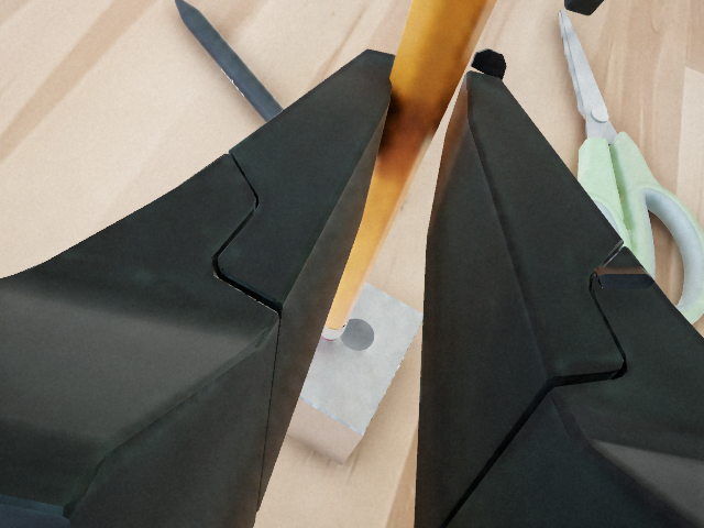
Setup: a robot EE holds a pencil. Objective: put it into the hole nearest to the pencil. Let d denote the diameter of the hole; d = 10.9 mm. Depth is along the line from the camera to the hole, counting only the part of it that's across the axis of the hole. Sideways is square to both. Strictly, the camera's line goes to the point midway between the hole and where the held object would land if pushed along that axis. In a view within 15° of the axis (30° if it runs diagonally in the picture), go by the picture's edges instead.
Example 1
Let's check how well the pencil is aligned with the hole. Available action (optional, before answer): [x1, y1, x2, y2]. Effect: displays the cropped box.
[240, 260, 380, 400]
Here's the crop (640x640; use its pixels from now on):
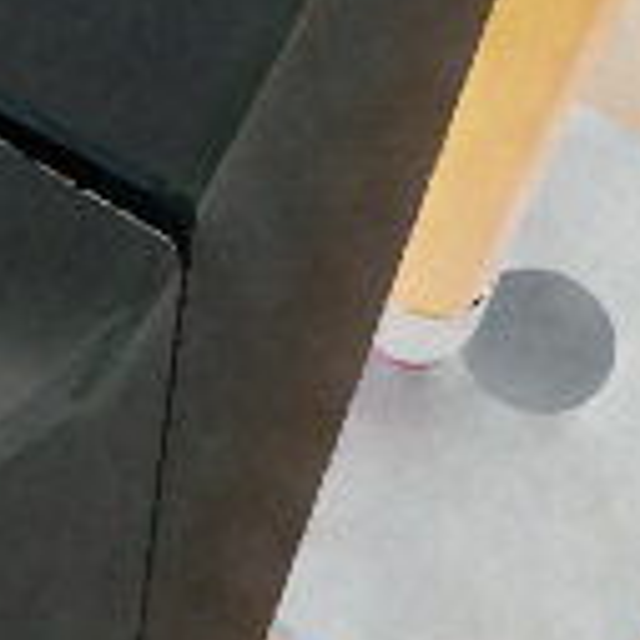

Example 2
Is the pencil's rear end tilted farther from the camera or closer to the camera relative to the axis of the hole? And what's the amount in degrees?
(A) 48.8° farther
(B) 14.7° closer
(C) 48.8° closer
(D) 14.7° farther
B

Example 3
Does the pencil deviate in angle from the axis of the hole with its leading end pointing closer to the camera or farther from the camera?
farther

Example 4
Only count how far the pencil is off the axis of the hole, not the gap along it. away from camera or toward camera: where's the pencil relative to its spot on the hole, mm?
toward camera, 5 mm

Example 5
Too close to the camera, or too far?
Too close.

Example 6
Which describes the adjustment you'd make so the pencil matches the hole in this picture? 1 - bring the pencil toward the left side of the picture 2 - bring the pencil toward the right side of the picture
2

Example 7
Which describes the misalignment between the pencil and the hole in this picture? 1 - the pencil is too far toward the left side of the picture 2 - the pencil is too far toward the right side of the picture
1
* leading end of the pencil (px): (411, 323)
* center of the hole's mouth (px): (537, 339)
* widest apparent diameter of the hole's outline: 162 px
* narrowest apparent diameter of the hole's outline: 142 px
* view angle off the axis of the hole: 28.7°
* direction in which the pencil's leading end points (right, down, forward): [-0.11, 0.31, 0.94]
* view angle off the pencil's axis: 13.3°
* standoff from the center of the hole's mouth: 3 mm
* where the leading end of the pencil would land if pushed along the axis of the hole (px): (402, 344)
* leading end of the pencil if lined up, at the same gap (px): (548, 318)
